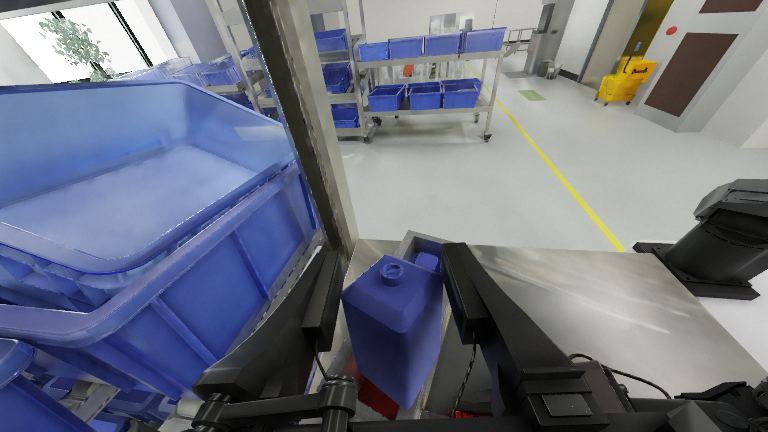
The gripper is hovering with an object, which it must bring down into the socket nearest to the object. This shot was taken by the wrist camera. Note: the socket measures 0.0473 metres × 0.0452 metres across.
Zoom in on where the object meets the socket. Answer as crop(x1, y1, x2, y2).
crop(300, 182, 550, 432)
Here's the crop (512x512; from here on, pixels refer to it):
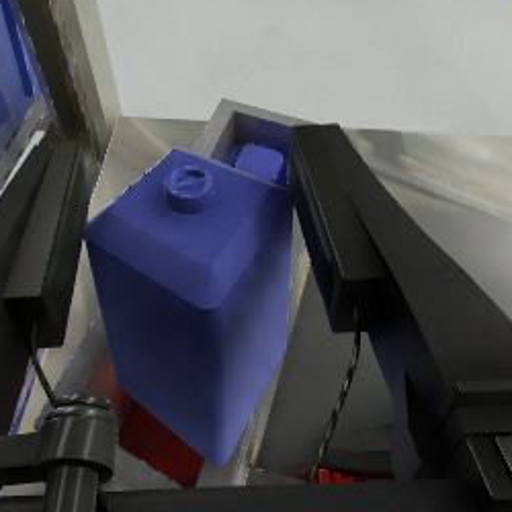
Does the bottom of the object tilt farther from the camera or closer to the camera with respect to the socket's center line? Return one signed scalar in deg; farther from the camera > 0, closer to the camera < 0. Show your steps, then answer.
Bottom at (202, 361)
50 mm back along its center line: (194, 257)
If it were straight, that would be at (195, 294)
The difference has a component of 38.2 px farther from the camera
At about 3.53 px/mm, that's 38.2 / 3.53 = 10.8 mm
Its back end leans asin(10.8 / 50) = 12° that way, so its bottom points closer to the camera
So: -12
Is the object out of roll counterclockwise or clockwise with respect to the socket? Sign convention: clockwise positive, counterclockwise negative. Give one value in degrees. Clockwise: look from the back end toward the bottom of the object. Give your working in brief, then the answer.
Across its bottom, its midline runs from (153, 327) to (259, 401)
Matched to the socket, that would run from (148, 336) to (264, 390)
So it's rolled about 10° clockwise
So: 10
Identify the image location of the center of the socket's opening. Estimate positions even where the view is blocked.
(162, 374)
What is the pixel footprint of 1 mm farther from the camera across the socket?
3.2
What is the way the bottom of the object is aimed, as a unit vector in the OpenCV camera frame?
[0.08, 0.89, 0.45]
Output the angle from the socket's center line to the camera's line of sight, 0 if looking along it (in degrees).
18°
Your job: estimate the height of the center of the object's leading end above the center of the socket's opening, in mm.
9.6 mm
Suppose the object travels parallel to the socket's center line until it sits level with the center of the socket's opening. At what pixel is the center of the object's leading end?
(203, 371)
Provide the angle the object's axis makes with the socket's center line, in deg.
13°
